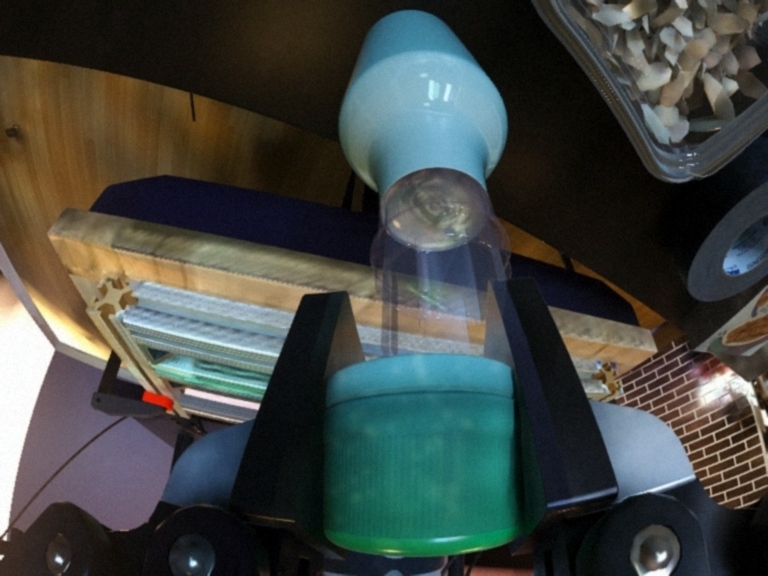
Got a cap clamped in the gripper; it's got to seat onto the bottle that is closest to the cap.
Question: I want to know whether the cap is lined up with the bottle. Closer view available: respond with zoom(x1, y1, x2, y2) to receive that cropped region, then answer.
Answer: zoom(150, 146, 580, 576)
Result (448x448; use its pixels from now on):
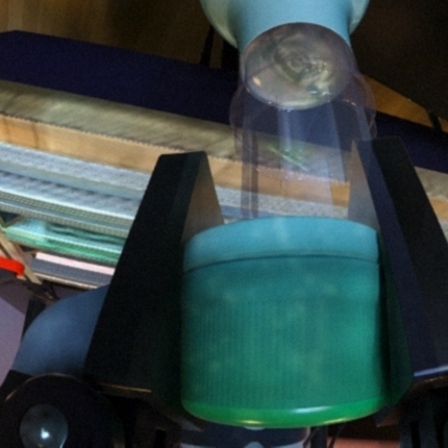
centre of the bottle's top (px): [313, 218]
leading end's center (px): [283, 252]
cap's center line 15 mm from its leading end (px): [285, 368]
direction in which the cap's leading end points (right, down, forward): [0.01, -0.83, 0.55]
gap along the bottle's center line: 5.5 mm
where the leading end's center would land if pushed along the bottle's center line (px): [282, 215]
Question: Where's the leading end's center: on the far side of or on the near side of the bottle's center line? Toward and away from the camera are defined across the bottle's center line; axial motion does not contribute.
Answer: near side
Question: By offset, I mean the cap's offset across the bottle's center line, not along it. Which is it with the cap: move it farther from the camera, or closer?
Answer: Move it farther from the camera, 1.7 mm.
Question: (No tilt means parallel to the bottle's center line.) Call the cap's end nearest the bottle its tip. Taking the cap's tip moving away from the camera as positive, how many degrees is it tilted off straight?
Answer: -4°
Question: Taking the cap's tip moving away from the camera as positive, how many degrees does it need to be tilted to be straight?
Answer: 4°
